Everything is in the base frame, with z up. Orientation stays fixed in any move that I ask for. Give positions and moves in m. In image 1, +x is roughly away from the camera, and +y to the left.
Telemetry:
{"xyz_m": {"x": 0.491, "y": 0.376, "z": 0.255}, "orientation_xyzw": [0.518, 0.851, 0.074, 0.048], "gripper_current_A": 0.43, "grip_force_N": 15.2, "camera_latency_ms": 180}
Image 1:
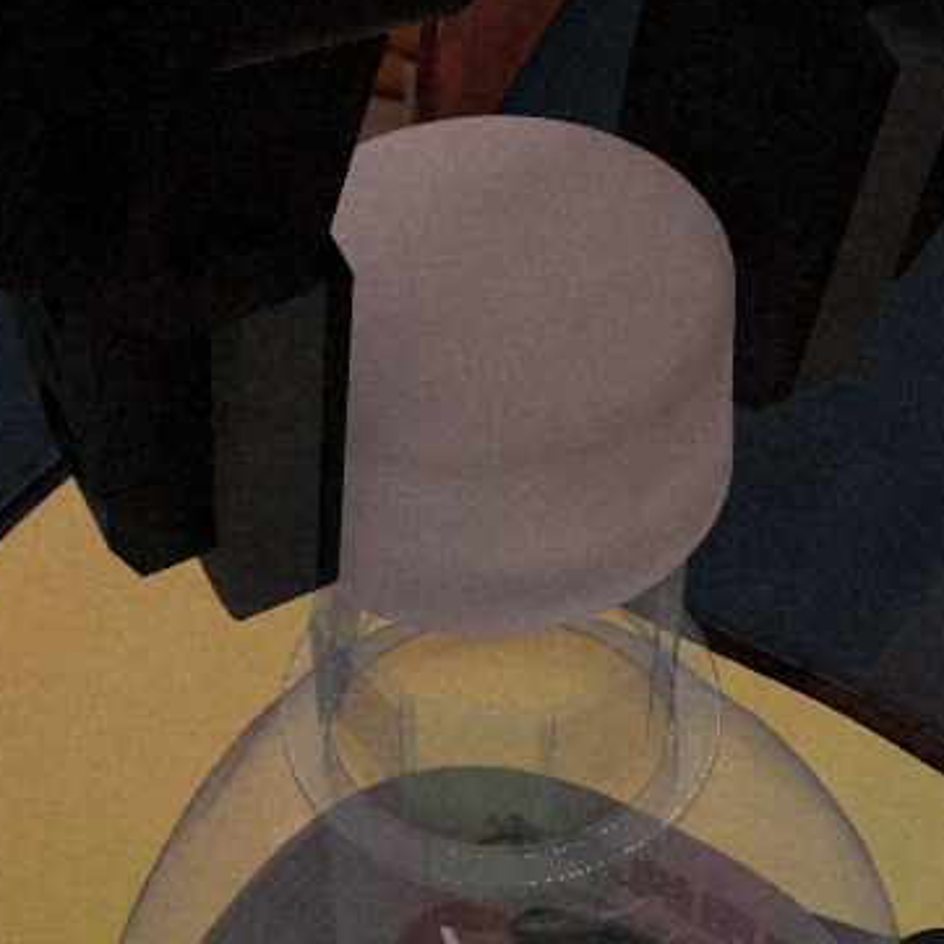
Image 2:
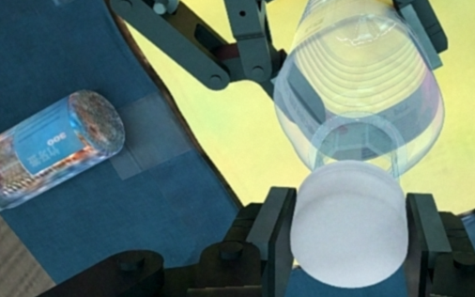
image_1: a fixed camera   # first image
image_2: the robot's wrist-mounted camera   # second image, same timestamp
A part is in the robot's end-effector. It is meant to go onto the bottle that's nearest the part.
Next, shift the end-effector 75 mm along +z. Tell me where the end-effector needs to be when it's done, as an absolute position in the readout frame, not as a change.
{"x": 0.491, "y": 0.376, "z": 0.330}
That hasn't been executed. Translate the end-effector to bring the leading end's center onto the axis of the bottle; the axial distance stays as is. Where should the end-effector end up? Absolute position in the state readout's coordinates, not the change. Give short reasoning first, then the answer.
Now at {"x": 0.491, "y": 0.376, "z": 0.255}
Move by {"x": -0.004, "y": -0.001, "z": 0.000}
x: 0.491 - 0.004 = 0.487
y: 0.376 - 0.001 = 0.375
z: 0.255 + 0.000 = 0.255
=> {"x": 0.487, "y": 0.375, "z": 0.255}
